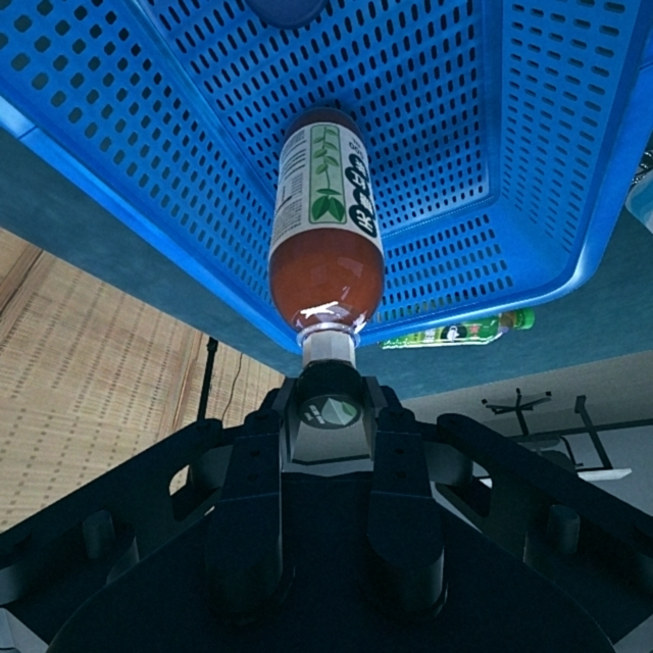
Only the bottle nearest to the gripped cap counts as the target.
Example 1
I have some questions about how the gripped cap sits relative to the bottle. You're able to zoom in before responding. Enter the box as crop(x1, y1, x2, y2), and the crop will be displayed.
crop(260, 330, 370, 440)
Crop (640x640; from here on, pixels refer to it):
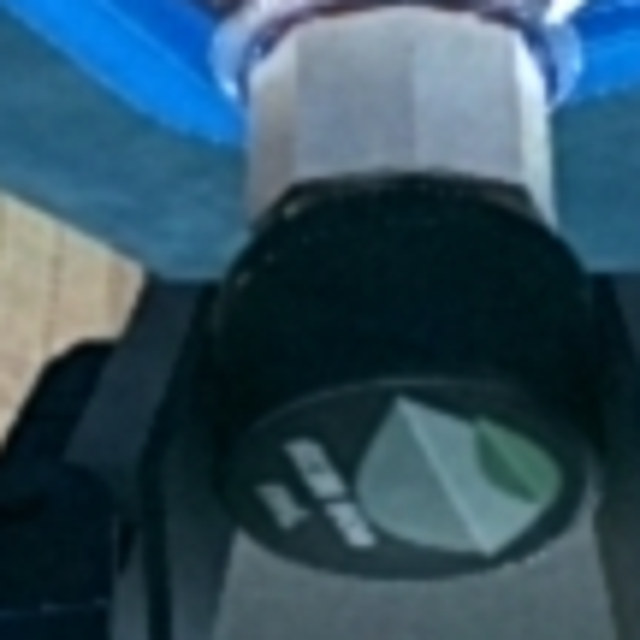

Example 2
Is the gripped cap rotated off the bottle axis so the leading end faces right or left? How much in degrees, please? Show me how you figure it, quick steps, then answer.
Leading end at (404, 307)
10 mm back along its center line: (407, 411)
If it were straight, that would be at (408, 427)
The difference has a component of 0.5 px left
At about 12.77 px/mm, that's 0.5 / 12.77 = 0.0 mm
Its back end leans asin(0.0 / 10) = 0° that way
Final answer: 0°

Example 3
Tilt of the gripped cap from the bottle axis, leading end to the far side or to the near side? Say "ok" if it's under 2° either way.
far side

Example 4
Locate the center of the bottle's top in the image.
(401, 231)

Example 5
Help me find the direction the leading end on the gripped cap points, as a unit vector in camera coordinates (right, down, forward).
[-0.01, -0.68, 0.74]

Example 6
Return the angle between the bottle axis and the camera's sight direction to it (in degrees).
66

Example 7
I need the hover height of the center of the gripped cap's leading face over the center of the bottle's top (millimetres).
5.3

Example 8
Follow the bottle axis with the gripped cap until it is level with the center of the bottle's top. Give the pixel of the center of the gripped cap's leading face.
(403, 247)

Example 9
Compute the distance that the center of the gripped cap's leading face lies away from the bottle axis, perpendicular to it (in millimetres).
3.3
